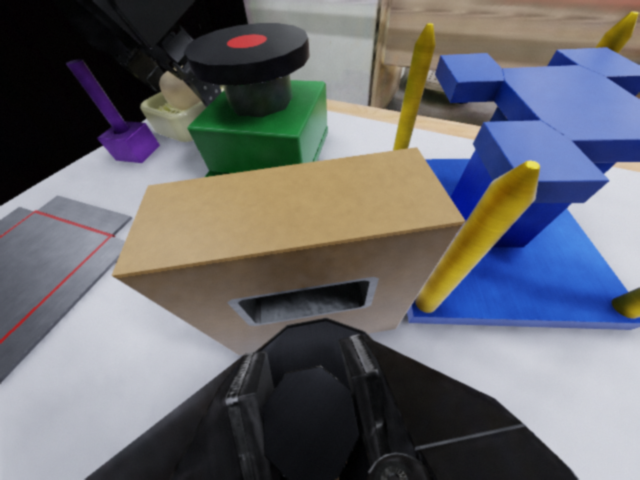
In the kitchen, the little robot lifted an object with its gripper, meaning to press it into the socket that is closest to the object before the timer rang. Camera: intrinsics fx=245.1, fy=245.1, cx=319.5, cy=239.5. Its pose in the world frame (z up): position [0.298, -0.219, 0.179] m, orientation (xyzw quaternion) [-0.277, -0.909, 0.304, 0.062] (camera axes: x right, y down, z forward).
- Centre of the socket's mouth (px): [307, 304]
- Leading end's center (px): [310, 328]
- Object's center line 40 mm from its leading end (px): [327, 447]
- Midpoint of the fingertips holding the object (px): [312, 387]
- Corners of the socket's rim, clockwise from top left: [235, 301], [370, 279], [364, 306], [256, 324]
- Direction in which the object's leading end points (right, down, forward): [-0.17, -0.83, 0.53]

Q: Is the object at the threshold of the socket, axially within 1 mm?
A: No
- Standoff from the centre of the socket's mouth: 11.0 mm
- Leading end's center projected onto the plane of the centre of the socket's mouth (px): [307, 304]

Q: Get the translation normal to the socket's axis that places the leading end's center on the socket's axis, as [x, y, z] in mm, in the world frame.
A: [-0.2, 0.1, 0.3]

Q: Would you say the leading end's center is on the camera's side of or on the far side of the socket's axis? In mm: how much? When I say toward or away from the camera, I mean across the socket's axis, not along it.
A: Far side, 0.3 mm

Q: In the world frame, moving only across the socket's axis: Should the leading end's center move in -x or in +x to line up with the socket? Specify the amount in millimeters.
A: -x, 0.2 mm

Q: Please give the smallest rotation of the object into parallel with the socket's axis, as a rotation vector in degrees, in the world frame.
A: [4, -2, -1]

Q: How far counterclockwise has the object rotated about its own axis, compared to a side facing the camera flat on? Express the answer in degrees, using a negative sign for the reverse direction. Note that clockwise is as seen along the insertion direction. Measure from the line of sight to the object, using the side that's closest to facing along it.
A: 3.7

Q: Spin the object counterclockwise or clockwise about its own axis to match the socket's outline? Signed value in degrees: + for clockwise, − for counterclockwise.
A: 0.8

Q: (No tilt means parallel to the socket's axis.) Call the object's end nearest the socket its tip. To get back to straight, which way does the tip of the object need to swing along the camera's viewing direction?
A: Away from the camera

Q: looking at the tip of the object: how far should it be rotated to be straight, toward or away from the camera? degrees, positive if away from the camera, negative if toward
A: +3.9°
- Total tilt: 4.2 degrees
